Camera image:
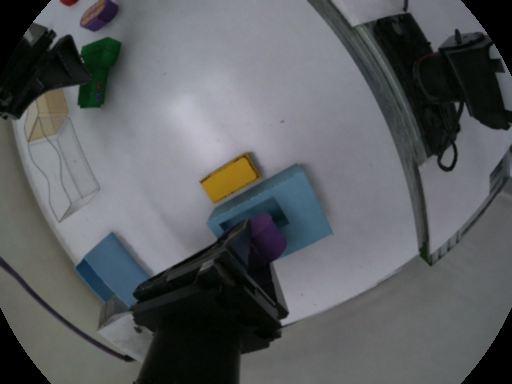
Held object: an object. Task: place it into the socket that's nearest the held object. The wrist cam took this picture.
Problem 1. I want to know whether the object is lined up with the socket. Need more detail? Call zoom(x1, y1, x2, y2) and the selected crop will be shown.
zoom(190, 160, 310, 280)
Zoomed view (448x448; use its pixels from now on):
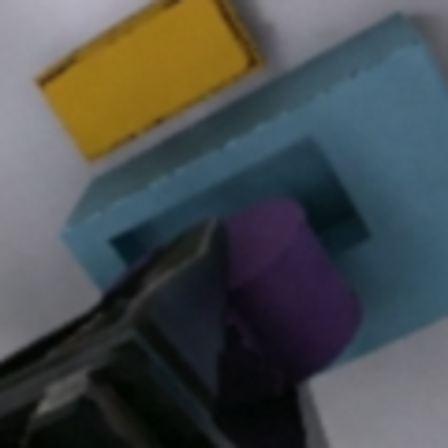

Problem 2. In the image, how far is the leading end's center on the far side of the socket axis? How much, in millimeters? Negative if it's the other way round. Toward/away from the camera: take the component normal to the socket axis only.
6.2

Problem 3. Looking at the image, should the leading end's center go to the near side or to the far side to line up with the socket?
Near side

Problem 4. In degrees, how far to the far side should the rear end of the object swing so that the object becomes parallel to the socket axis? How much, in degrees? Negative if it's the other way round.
-6

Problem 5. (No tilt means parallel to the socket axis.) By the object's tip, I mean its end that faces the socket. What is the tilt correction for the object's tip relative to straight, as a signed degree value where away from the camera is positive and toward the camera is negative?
+6°

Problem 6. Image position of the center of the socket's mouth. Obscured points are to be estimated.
(238, 239)

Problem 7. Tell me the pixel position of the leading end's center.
(237, 267)

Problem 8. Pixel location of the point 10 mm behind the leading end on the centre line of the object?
(231, 289)

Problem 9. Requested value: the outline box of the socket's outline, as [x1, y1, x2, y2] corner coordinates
[107, 132, 372, 330]

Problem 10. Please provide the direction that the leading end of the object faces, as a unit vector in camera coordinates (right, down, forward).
[0.15, -0.40, 0.90]

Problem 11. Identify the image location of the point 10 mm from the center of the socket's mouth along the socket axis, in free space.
(236, 257)

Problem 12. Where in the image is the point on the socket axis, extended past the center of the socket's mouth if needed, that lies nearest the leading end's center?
(237, 248)

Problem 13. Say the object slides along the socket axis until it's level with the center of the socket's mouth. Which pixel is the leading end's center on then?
(238, 258)

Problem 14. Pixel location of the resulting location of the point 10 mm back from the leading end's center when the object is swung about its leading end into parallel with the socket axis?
(234, 286)
